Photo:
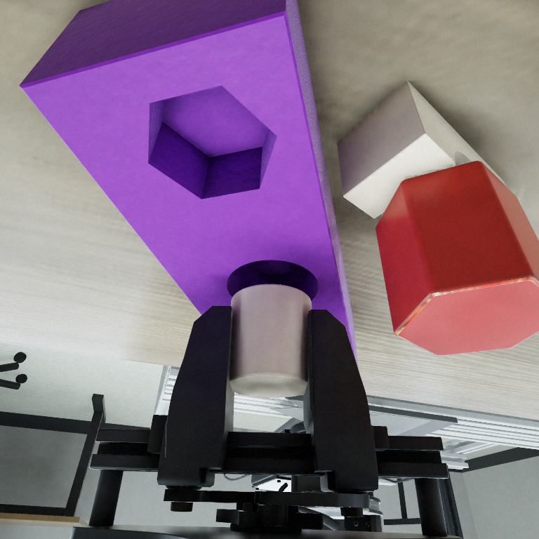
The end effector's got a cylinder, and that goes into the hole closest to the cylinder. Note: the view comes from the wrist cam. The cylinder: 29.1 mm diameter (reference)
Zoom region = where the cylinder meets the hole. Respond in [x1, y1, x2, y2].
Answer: [190, 240, 380, 430]
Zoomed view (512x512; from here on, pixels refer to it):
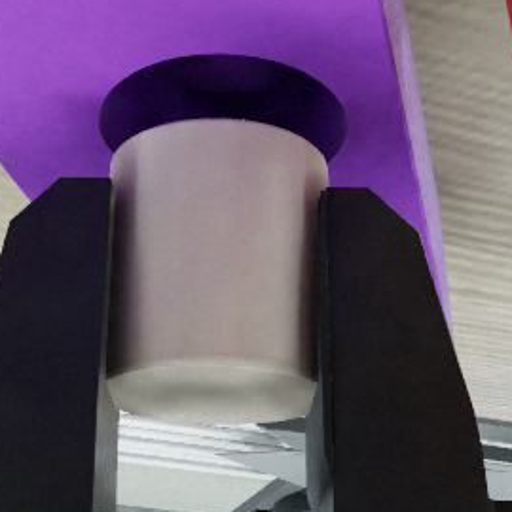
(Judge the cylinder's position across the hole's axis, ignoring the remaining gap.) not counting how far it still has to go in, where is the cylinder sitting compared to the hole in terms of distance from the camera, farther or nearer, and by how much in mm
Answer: farther, 2 mm
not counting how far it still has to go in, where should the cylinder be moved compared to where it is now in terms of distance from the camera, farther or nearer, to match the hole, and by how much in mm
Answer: nearer, 2 mm
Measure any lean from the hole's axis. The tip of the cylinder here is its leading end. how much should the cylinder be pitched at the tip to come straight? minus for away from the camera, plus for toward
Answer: -5°
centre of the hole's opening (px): [222, 129]
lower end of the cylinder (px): [219, 167]
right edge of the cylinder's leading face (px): [327, 170]
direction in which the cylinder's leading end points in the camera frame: [0.02, -0.86, 0.52]
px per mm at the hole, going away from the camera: 4.1
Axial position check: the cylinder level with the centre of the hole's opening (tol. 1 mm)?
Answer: no
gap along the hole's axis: 5 mm
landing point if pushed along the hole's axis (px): [220, 137]
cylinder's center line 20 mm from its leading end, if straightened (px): [214, 305]
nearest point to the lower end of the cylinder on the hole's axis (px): [221, 160]
